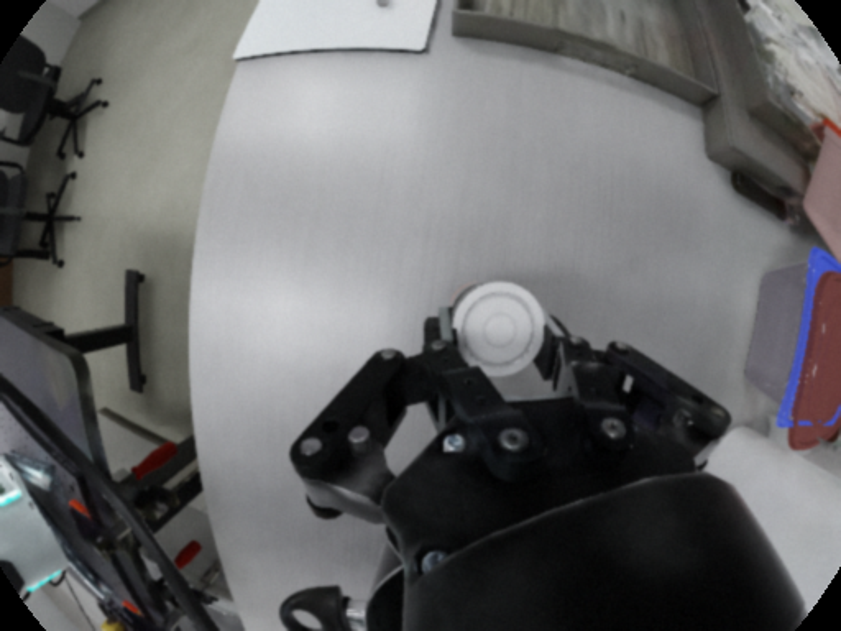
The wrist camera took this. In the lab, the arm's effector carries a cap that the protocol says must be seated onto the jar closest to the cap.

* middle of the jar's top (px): (490, 323)
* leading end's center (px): (494, 325)
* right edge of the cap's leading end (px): (536, 325)
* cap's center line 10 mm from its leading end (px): (498, 329)
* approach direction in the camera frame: [0.07, -0.10, 0.99]
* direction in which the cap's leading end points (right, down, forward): [0.02, -0.14, 0.99]
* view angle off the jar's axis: 10 degrees
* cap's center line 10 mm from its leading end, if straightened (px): (497, 328)
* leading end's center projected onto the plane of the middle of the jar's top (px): (491, 322)
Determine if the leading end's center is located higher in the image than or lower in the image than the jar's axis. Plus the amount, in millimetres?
higher, 0.2 mm
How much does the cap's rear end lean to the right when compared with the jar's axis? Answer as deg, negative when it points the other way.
3
